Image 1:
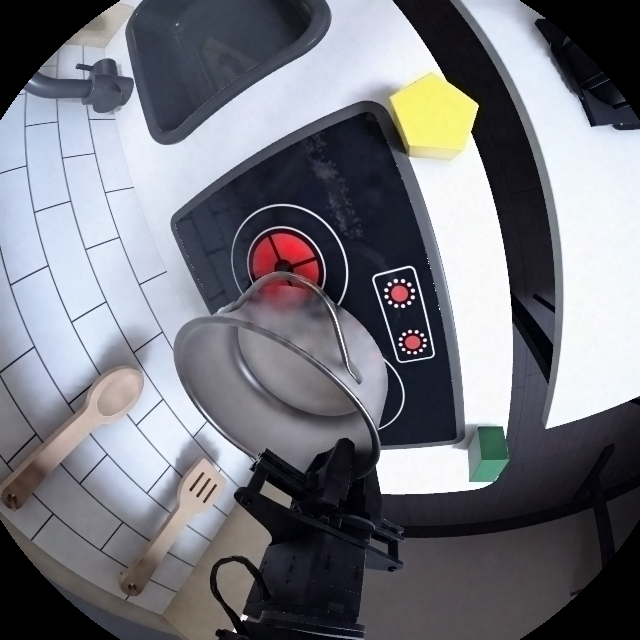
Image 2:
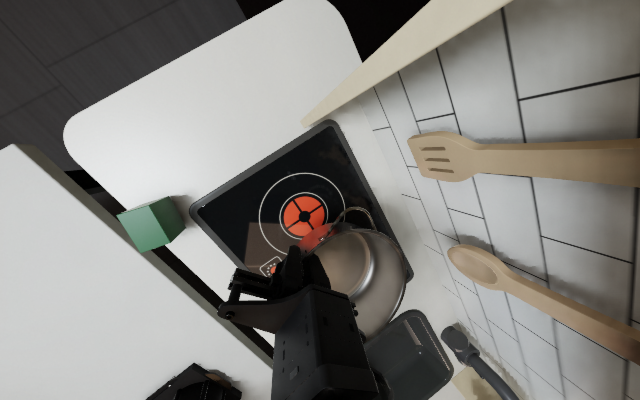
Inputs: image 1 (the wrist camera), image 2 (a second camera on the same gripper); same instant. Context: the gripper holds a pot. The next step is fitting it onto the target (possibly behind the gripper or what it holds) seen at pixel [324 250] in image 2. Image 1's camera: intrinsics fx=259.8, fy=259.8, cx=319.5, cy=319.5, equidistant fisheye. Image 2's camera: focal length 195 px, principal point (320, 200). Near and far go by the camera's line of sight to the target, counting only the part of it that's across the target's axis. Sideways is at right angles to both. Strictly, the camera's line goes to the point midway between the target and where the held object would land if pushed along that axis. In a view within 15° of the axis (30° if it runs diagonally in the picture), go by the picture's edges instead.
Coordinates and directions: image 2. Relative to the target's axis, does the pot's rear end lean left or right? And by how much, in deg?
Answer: Right, 4°
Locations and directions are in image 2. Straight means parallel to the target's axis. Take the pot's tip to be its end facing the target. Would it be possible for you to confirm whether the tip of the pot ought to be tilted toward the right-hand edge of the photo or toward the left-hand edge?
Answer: It ought to be tilted toward the right-hand edge.
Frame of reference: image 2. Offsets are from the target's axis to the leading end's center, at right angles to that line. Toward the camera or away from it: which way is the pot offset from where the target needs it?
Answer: Away
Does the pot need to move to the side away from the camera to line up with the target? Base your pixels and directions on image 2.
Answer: No
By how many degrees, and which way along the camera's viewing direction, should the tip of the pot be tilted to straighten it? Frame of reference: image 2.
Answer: 2° toward the camera
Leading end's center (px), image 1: (303, 361)
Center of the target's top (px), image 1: (319, 337)
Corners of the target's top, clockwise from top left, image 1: (173, 223), (372, 108), (457, 439), (293, 444)
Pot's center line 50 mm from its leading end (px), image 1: (262, 419)
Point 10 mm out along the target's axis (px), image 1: (314, 344)
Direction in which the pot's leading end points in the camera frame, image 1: [0.38, -0.49, 0.78]
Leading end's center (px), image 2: (332, 265)
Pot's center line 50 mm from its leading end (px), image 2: (352, 291)
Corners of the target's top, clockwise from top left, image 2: (194, 210), (332, 123), (411, 276), (318, 346)
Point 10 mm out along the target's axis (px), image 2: (326, 253)
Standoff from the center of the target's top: 33.7 mm
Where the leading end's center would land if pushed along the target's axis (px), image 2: (324, 252)
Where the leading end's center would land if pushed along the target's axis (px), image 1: (320, 334)
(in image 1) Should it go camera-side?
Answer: No.
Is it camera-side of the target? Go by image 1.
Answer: Yes.
